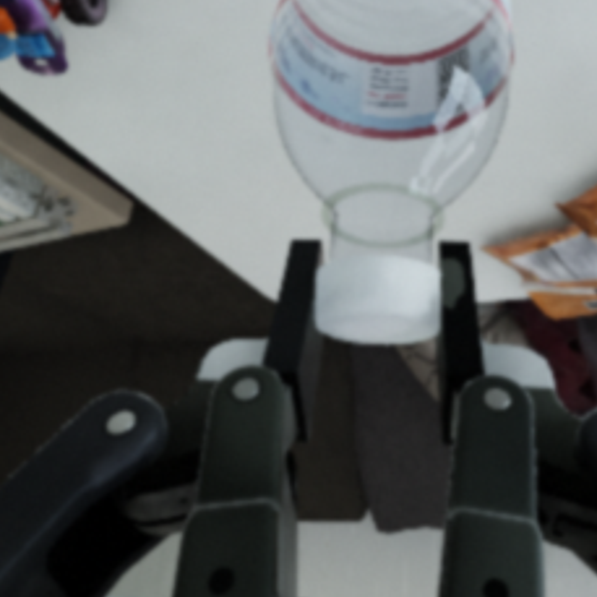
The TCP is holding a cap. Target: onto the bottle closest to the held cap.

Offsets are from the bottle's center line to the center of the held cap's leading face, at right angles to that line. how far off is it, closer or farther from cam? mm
farther, 2 mm
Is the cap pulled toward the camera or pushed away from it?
pushed
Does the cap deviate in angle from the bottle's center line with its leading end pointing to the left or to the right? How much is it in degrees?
left, 1 degree
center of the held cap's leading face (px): (379, 278)
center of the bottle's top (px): (380, 260)
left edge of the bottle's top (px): (328, 257)
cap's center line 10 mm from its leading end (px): (378, 323)
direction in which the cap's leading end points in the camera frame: [0.04, -0.91, 0.41]
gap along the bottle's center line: 3 mm
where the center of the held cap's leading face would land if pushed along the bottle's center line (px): (380, 264)
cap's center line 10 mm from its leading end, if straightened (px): (377, 321)
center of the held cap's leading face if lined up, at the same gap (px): (379, 273)
